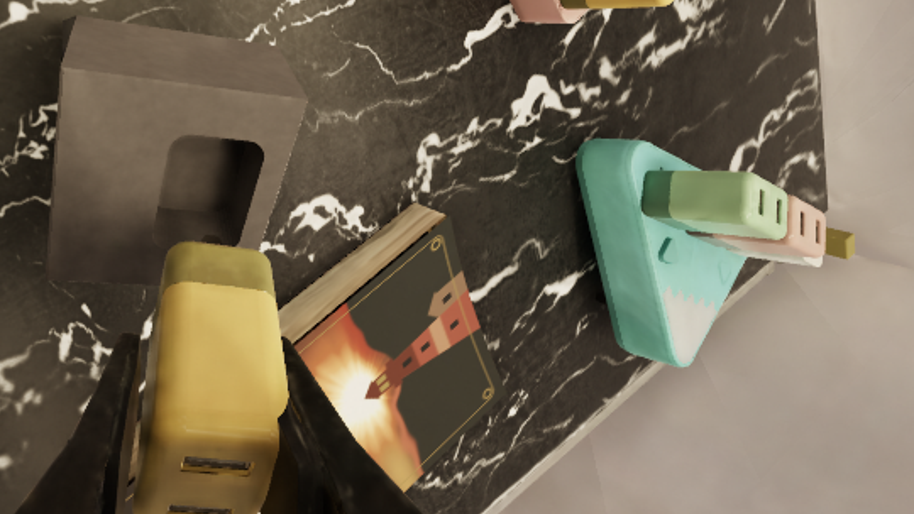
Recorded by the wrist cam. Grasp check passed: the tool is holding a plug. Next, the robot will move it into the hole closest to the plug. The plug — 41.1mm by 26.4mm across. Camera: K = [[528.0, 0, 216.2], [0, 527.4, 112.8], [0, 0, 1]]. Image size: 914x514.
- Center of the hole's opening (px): [206, 198]
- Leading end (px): [207, 252]
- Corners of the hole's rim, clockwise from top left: [172, 132], [268, 143], [235, 254], [149, 248]
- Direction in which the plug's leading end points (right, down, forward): [-0.02, -0.51, 0.86]
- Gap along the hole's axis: 8 mm
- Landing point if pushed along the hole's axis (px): [204, 232]
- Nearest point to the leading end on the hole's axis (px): [209, 217]
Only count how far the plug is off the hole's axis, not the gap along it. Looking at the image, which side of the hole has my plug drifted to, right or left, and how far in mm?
Left, 2 mm
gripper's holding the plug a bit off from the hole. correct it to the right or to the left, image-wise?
to the right
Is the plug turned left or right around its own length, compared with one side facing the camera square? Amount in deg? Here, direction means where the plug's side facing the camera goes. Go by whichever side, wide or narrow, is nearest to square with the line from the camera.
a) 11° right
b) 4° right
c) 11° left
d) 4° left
a
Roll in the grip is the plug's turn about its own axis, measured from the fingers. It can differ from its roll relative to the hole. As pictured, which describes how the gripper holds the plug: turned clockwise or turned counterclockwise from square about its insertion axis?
It's held turned clockwise from square.
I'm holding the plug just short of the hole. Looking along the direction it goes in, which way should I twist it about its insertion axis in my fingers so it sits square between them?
Counterclockwise
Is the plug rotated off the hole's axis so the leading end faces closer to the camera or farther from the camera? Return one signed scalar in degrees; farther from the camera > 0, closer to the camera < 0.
0
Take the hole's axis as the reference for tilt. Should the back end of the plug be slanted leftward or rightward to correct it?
It should be slanted rightward.
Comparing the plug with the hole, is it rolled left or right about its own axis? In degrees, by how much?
Left, 1°
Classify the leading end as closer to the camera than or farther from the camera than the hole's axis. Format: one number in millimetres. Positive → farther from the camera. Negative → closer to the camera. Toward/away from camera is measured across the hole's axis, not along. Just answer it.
+13
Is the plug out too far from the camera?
Yes
